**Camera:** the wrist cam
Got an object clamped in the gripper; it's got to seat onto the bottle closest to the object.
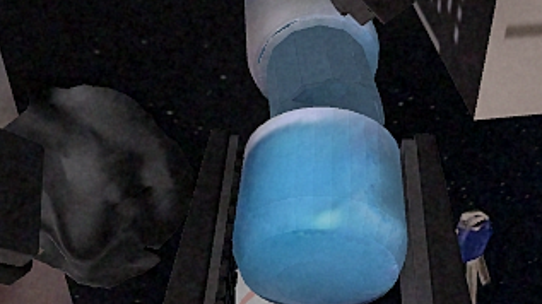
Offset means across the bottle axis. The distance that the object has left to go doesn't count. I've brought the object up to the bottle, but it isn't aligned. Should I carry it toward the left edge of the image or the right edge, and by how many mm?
The right edge, 3.7 mm

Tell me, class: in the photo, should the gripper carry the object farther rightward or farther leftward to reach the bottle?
It should carry it farther rightward.

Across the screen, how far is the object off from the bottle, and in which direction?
3.7 mm to the left

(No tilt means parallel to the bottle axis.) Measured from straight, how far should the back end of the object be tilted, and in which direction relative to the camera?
4.7°, toward the camera

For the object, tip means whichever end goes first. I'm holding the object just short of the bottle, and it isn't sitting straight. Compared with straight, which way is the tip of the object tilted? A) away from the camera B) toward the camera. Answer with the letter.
B

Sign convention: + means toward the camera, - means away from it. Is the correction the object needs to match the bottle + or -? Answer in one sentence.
The correction is -.

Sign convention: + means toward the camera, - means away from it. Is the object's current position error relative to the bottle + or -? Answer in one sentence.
The error is +.

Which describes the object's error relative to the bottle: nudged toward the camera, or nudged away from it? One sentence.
It's nudged toward the camera.

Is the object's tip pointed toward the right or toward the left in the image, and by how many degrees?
Toward the right, 9.4°
